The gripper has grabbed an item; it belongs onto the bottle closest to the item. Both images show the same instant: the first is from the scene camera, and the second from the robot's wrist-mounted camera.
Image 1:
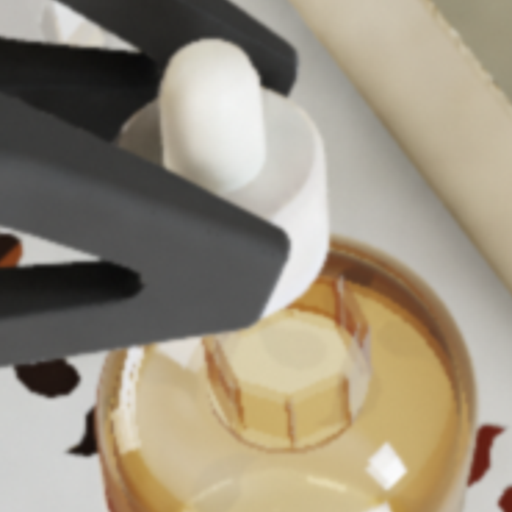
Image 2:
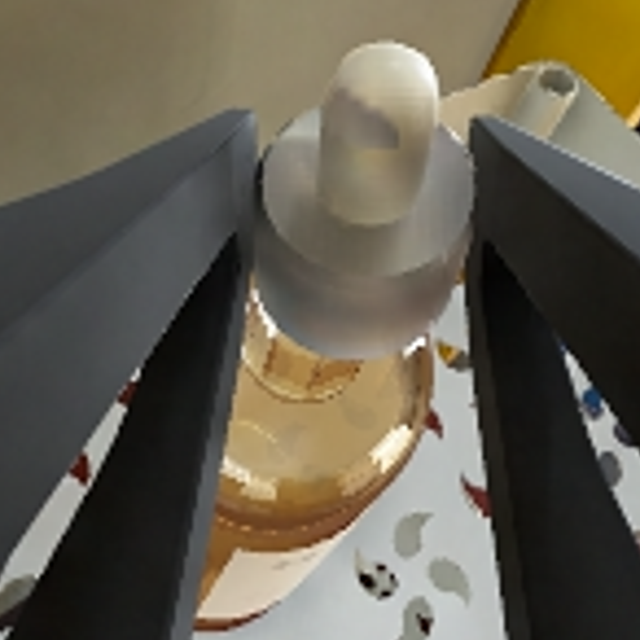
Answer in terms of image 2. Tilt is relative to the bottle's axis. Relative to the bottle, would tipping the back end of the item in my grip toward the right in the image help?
Yes
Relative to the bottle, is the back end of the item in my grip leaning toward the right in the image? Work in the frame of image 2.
No
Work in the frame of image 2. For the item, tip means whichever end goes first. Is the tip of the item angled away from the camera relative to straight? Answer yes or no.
yes
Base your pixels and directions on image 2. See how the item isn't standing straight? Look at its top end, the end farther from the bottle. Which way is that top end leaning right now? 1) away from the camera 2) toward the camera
2
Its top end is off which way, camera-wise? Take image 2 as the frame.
Toward the camera.
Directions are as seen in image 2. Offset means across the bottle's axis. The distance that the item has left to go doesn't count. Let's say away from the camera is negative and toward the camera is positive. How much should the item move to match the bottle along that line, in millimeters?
-6.1 mm
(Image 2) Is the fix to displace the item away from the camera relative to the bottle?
Yes
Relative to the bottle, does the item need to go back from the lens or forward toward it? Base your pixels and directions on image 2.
Back from the lens, 6.1 mm.
